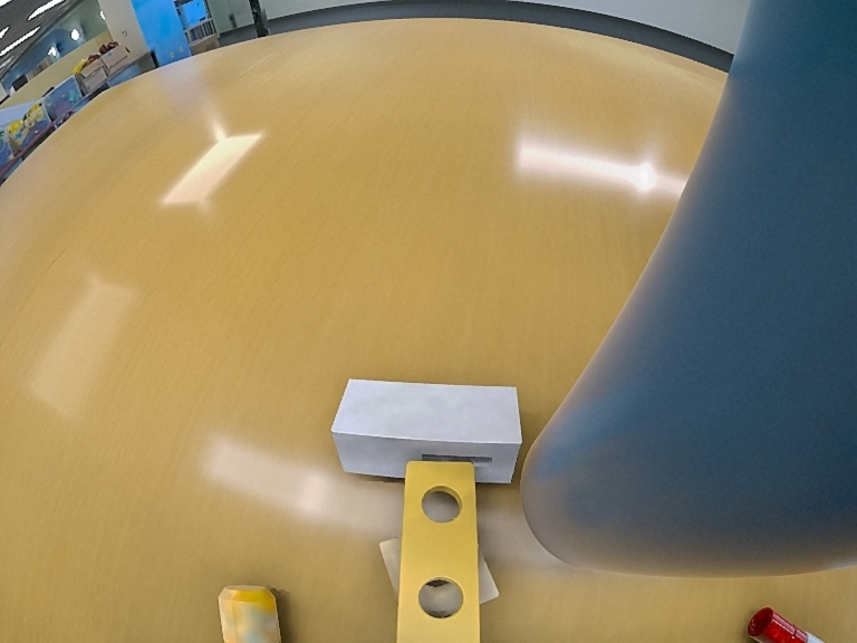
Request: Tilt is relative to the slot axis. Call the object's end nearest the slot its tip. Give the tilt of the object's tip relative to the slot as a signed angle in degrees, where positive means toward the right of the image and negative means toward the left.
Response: -4°

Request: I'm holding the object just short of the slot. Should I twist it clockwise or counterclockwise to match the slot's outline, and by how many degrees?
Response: Counterclockwise, 7 degrees.

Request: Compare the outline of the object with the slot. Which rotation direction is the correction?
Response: Counterclockwise

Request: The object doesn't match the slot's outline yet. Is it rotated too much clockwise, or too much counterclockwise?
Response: It's rotated too much clockwise.

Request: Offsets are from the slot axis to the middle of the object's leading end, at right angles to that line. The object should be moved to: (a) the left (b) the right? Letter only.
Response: b

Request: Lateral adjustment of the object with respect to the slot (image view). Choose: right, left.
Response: Right

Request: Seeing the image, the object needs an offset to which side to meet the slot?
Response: The right

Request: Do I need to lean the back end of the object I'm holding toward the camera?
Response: Yes.
